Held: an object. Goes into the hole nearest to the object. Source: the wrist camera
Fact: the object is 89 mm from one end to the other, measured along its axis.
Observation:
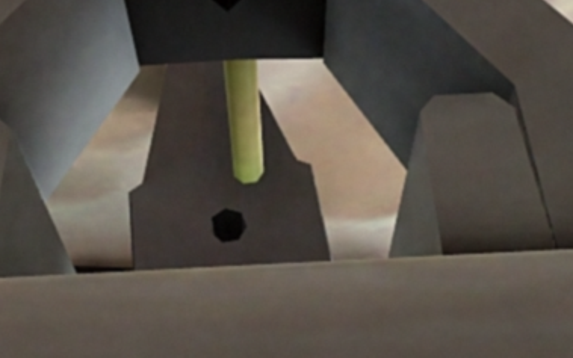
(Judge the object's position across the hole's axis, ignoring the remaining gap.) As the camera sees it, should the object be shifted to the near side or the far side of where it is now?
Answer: the near side
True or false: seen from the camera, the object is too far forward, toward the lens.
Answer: False
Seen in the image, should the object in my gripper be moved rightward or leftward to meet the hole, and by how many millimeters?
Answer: Leftward, 3.3 mm
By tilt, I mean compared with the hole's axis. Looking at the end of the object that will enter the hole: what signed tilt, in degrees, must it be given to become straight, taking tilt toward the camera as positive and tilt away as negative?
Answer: -4.6°
